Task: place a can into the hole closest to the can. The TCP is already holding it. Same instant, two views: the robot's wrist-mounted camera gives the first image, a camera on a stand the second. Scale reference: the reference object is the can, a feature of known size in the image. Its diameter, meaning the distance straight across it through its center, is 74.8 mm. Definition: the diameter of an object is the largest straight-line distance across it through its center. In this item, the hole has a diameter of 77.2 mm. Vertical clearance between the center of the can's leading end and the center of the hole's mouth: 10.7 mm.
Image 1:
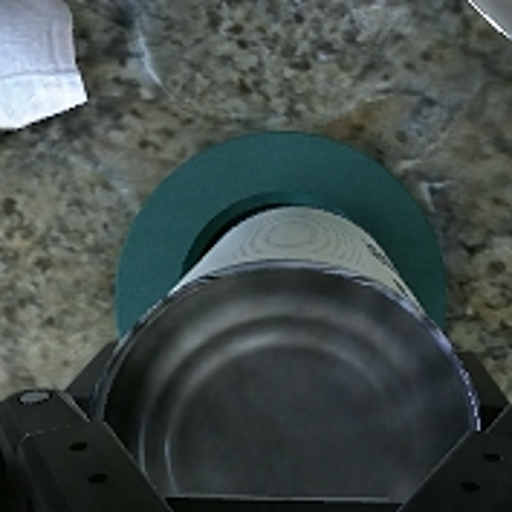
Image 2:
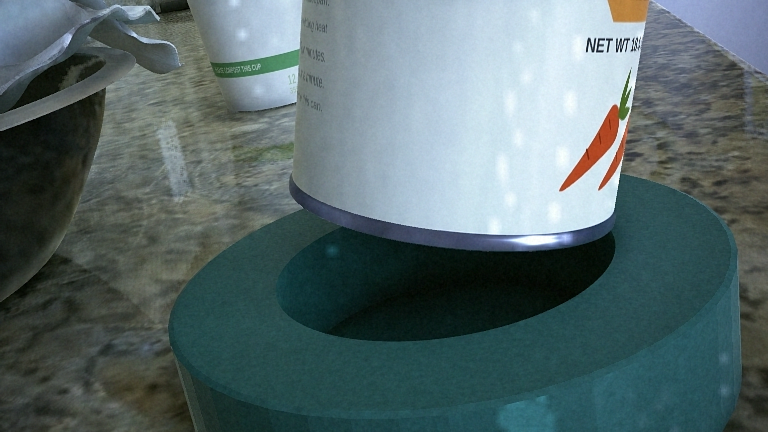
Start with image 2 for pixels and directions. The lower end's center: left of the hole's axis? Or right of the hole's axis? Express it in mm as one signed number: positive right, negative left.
+4.1

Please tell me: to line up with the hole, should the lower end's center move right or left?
Left

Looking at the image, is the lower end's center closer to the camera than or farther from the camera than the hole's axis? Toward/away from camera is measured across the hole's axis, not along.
Farther

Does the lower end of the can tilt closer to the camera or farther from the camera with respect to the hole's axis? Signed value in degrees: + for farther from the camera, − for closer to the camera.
-4

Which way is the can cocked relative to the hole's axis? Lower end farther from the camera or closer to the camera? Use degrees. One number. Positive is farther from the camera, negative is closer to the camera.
-4

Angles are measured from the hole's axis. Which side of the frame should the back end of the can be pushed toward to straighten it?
Left

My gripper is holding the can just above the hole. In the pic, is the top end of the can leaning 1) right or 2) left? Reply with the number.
1
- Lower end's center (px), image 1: [297, 309]
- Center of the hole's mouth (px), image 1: [281, 292]
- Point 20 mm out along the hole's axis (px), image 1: [279, 290]
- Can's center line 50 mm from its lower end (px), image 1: [293, 353]
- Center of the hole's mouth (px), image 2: [441, 256]
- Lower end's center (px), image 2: [450, 198]
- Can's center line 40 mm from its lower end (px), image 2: [469, 23]
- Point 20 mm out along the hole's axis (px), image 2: [428, 174]
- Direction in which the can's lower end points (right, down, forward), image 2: [-0.08, 0.96, 0.28]
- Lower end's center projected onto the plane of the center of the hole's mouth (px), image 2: [456, 240]
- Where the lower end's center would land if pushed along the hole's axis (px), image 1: [297, 309]
